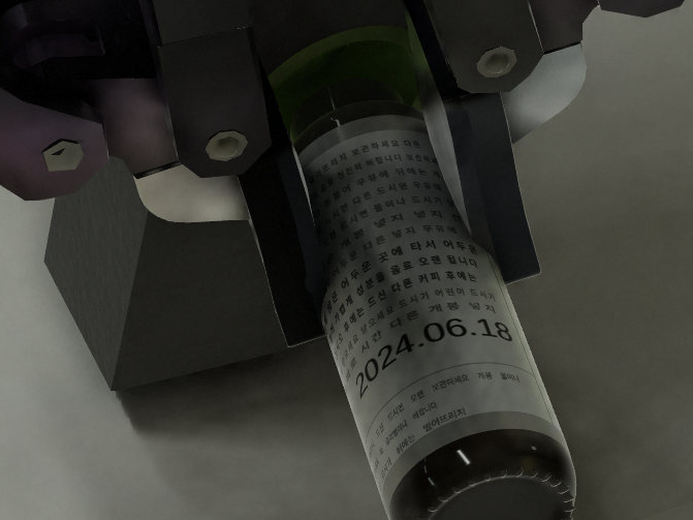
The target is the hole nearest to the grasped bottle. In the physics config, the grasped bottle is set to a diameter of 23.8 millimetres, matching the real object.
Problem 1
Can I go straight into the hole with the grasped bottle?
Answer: No. Tilt the grasped bottle's back end 8° right and 8° away from the camera, pivoting on its leading end. Shift the grasped bottle 2 mm away from the camera. Then slide it straight in.
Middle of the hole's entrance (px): (336, 107)
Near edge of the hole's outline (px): (308, 60)
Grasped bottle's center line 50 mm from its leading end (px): (446, 395)
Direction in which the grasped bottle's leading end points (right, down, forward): [-0.27, -0.71, 0.65]
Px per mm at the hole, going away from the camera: 4.3
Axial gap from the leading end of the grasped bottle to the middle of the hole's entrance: 4 mm
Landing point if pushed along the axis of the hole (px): (335, 101)
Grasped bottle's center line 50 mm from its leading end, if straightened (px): (512, 395)
